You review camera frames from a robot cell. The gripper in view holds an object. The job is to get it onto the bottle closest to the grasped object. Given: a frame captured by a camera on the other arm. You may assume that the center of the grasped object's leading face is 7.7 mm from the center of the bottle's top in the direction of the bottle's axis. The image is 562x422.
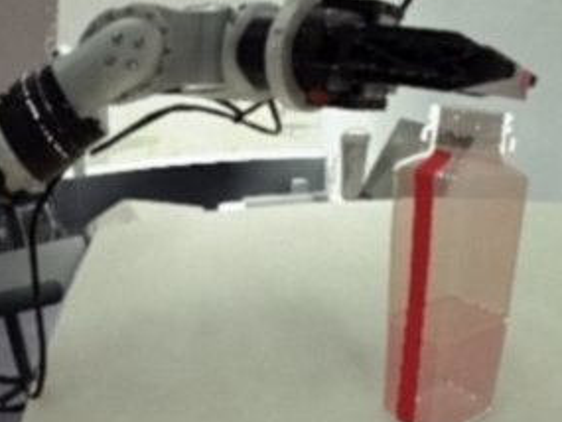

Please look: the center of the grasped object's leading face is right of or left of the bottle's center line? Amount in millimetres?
right, 3.7 mm
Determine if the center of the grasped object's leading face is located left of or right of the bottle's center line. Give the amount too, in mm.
right, 3.7 mm
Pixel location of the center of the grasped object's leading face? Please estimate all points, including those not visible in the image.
(483, 94)
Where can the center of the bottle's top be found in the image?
(472, 109)
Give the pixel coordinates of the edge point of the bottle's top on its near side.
(472, 111)
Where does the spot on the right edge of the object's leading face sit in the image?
(526, 101)
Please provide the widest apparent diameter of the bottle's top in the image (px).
79 px
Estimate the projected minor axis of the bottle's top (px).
4 px
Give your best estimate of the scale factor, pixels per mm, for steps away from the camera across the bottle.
0.1
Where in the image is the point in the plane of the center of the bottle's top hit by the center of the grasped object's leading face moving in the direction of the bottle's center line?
(481, 109)
